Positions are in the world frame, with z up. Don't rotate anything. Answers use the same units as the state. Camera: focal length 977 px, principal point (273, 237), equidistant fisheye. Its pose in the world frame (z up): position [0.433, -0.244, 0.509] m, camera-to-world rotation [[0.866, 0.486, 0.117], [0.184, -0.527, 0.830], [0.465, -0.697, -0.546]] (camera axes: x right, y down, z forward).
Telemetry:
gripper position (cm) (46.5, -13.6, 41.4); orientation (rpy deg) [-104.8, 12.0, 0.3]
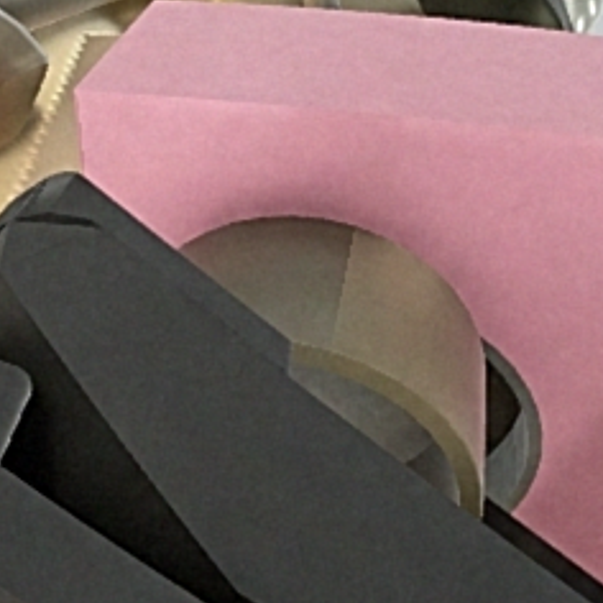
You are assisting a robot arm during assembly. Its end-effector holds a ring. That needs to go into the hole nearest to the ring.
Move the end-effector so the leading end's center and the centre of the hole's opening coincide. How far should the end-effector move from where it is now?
(1.6, 0.3, -1.2)
